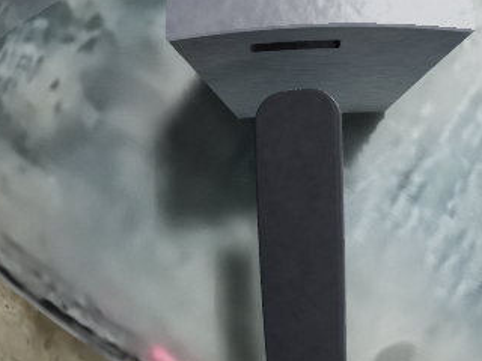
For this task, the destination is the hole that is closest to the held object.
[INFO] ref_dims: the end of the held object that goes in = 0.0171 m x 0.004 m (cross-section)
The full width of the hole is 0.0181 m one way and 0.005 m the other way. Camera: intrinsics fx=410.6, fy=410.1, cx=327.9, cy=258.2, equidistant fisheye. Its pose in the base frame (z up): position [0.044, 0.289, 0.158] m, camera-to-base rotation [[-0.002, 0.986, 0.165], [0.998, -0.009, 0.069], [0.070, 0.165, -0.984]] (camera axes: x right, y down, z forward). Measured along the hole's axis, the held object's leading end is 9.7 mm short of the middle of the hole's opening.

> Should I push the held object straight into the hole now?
No. Turn the held object 19 degrees clockwise, as seen from its rear end. Then guide it straight in.
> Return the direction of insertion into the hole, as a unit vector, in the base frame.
[-1.00, -0.05, 0.00]
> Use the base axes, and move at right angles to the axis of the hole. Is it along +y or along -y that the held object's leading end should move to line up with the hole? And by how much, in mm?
0.0 mm
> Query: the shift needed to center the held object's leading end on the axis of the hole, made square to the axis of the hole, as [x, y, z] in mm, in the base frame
[0.0, 0.0, -0.3]
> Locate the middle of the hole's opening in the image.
(295, 45)
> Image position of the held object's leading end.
(296, 90)
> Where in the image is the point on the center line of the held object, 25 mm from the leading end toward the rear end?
(299, 217)
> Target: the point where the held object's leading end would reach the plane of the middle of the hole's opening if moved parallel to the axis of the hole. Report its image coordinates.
(295, 45)
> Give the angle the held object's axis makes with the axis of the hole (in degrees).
2
